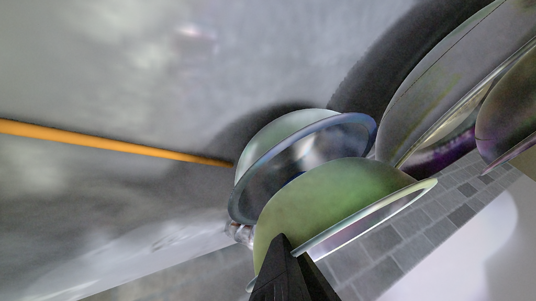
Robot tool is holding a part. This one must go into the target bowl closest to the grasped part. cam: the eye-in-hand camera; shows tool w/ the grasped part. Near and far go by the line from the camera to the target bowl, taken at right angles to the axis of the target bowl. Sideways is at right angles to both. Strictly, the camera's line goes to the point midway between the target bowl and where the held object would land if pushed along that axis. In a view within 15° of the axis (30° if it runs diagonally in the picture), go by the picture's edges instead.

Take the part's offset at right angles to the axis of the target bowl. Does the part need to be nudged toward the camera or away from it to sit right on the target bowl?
Away from it
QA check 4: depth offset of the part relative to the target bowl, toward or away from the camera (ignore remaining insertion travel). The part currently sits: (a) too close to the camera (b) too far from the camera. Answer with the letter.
a
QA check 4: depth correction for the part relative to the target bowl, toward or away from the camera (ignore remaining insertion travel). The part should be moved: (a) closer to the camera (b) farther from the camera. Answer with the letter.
b
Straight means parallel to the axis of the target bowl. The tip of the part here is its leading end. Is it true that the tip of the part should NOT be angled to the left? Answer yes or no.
no
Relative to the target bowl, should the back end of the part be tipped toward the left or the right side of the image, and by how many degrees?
Toward the right side, 1.8 degrees
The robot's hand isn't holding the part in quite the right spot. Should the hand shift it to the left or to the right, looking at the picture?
It should shift it to the right.
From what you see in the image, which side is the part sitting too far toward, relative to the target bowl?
The left
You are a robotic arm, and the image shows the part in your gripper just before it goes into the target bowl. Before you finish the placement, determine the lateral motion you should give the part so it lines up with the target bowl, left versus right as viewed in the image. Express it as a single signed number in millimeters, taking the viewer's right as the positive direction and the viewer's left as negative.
+4 mm
